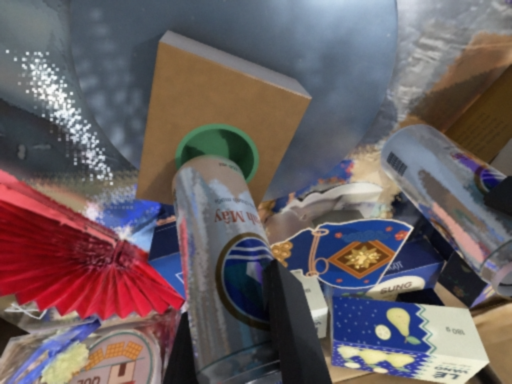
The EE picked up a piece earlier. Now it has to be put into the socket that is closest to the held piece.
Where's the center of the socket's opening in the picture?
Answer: (218,162)

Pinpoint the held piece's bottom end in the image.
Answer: (207,177)

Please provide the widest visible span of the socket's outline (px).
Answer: 73 px

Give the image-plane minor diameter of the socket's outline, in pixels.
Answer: 62 px

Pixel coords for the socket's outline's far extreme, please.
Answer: (218,191)

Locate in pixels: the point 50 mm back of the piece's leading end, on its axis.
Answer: (220,231)

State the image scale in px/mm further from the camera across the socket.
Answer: 1.1

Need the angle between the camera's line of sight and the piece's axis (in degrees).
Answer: 46 deg

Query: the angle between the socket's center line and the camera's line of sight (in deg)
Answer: 32 deg

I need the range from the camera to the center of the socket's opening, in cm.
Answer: 20.8 cm

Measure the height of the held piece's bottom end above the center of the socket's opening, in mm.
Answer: 5.7 mm

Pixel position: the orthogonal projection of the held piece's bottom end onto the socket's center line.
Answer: (218,166)

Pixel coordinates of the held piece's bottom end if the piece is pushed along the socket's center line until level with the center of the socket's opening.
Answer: (207,173)

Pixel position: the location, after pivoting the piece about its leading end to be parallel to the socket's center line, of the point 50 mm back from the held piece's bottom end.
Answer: (206,223)

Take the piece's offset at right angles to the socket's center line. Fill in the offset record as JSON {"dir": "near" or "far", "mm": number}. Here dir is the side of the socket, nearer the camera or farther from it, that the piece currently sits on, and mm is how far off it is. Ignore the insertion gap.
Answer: {"dir": "far", "mm": 9.8}

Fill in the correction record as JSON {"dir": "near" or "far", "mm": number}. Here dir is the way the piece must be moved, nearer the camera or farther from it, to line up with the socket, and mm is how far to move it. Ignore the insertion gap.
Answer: {"dir": "near", "mm": 9.8}

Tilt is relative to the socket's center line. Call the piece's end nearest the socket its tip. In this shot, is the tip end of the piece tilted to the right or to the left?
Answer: It's tilted to the left.

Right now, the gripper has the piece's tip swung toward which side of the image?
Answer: Left

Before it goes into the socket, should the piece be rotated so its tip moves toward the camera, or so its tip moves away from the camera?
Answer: It should be rotated so its tip moves away from the camera.

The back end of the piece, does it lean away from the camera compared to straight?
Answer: Yes
